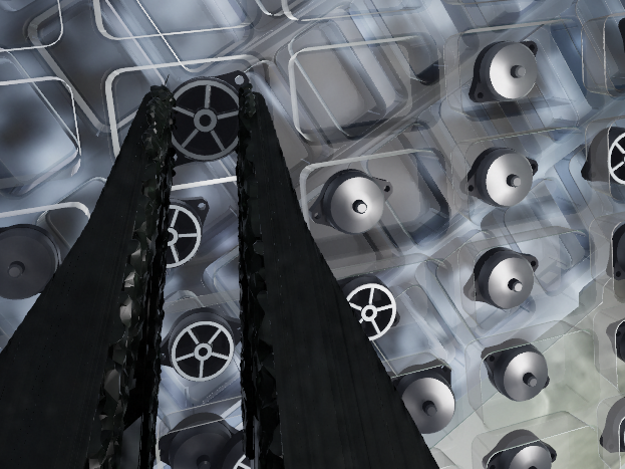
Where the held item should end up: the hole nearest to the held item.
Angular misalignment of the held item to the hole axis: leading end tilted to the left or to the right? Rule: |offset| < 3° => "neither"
right
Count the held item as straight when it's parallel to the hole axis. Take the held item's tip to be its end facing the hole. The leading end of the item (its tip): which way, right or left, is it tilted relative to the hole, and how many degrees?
Right, 9°
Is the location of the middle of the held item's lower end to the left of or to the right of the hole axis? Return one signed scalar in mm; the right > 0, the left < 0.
2.1
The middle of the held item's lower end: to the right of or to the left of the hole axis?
right
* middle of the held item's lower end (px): (206, 117)
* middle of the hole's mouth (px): (191, 111)
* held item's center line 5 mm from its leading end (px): (205, 119)
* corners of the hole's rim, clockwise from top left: (100, 69), (263, 51), (274, 149), (115, 173)
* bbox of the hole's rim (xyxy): [100, 51, 274, 173]
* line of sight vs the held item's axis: 5°
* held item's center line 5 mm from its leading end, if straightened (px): (209, 120)
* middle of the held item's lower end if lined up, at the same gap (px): (197, 117)
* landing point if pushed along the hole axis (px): (199, 111)
